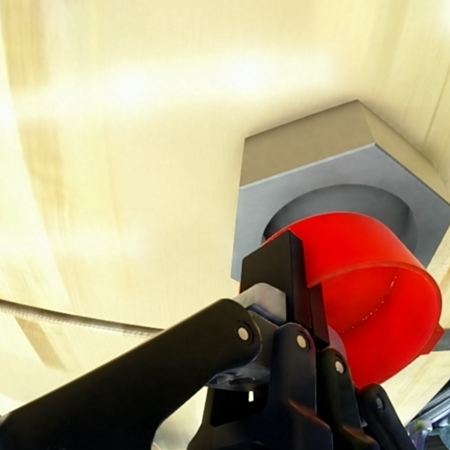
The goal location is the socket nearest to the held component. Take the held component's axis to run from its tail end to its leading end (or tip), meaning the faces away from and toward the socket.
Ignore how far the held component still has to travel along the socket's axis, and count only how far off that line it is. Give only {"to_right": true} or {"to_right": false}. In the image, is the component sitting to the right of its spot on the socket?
{"to_right": false}
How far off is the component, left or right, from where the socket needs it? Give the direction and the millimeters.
10.1 mm left
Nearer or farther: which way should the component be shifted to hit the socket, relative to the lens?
Farther
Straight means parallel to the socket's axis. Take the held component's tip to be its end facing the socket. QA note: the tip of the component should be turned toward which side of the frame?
Right
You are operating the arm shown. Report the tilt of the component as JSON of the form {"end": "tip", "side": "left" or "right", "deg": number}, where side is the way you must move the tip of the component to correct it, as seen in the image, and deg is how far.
{"end": "tip", "side": "right", "deg": 13.5}
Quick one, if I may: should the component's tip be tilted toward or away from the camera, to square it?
Toward
